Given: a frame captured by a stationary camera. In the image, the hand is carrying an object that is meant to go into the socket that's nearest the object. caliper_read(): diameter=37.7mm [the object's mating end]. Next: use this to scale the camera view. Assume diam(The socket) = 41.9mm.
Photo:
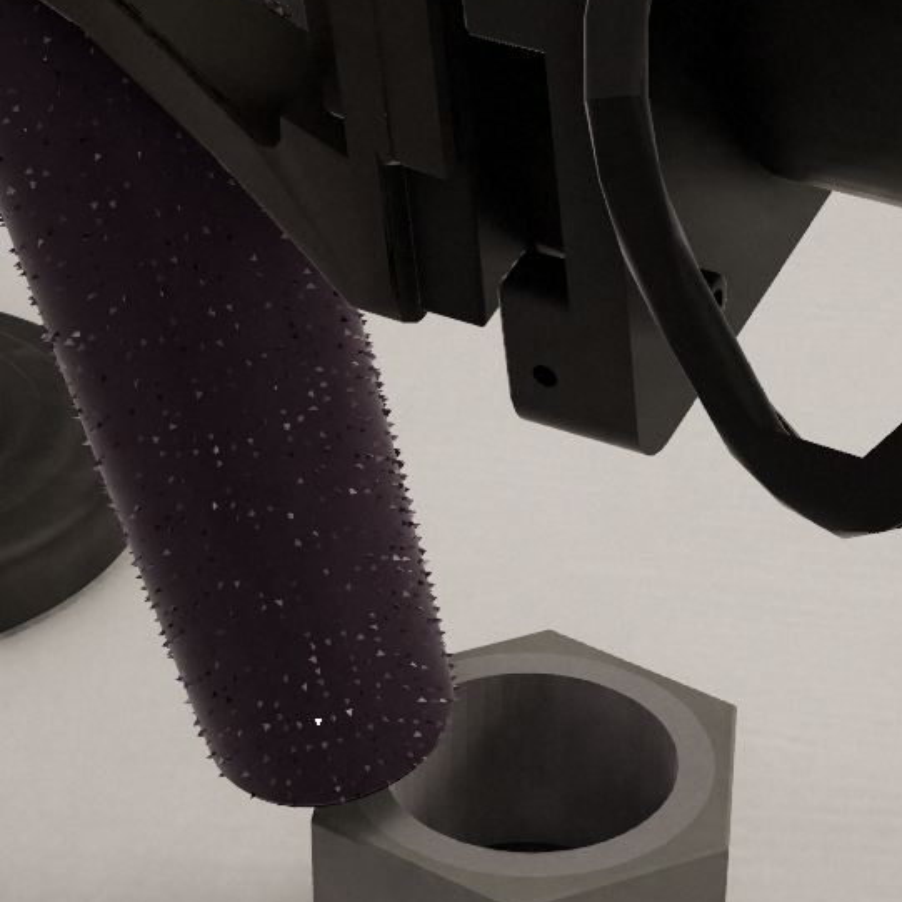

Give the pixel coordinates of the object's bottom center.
x=332, y=717

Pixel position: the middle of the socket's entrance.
x=530, y=759

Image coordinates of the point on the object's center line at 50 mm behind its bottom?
x=246, y=448

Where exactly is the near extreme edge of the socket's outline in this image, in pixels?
x=534, y=853

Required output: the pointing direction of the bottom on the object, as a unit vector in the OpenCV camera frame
[0.15, 0.72, 0.68]

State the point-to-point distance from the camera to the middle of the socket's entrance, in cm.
43.0 cm

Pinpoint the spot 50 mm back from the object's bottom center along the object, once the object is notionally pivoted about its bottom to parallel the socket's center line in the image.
x=325, y=406

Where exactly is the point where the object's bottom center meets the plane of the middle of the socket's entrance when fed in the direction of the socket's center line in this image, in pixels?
x=333, y=763

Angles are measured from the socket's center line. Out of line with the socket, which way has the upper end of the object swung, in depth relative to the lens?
Toward the lens

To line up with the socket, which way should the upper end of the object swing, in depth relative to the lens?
Away from the lens

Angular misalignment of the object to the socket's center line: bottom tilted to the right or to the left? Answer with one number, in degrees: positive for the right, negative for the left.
11

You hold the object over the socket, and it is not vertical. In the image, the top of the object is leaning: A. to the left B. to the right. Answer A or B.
A

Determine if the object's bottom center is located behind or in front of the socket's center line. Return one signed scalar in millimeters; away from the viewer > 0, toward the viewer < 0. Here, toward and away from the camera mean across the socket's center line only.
-0.7

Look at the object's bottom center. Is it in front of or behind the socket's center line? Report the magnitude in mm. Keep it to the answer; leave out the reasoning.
in front, 0.7 mm
